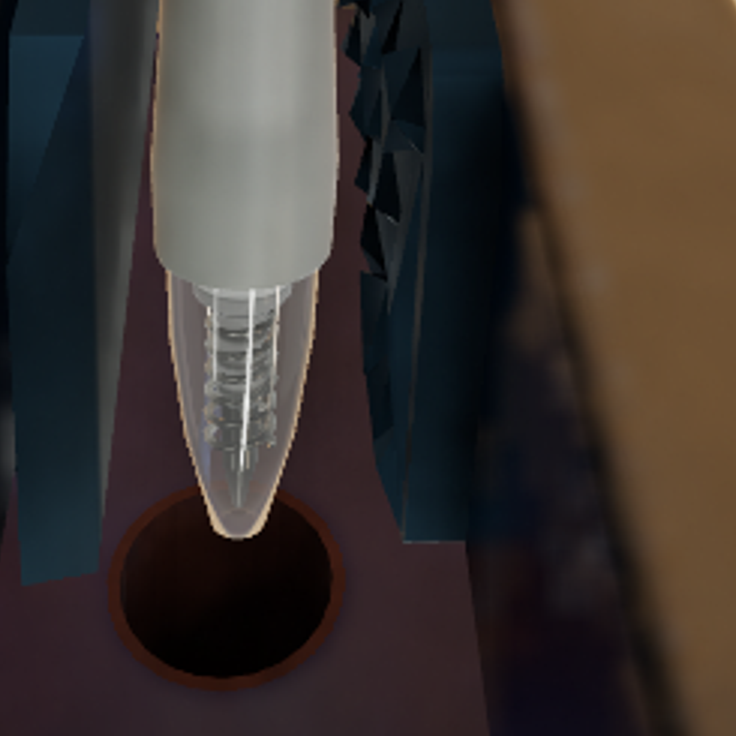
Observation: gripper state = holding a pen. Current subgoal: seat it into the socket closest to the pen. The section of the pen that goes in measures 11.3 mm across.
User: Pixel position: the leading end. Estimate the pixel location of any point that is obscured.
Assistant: (238, 521)

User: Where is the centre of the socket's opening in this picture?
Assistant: (226, 578)

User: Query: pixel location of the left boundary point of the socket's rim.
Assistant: (119, 581)

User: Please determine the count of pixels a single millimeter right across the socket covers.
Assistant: 16.4

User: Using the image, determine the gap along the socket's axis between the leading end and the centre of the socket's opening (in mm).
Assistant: 2.1 mm

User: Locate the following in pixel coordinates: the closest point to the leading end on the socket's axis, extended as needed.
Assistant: (226, 551)

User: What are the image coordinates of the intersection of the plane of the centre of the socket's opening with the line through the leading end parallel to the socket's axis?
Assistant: (238, 548)

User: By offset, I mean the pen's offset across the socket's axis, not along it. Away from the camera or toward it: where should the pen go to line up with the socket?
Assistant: Toward it

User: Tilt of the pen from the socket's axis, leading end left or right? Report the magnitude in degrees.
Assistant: 0 degrees

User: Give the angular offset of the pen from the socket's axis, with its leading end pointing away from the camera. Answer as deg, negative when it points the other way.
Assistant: -13
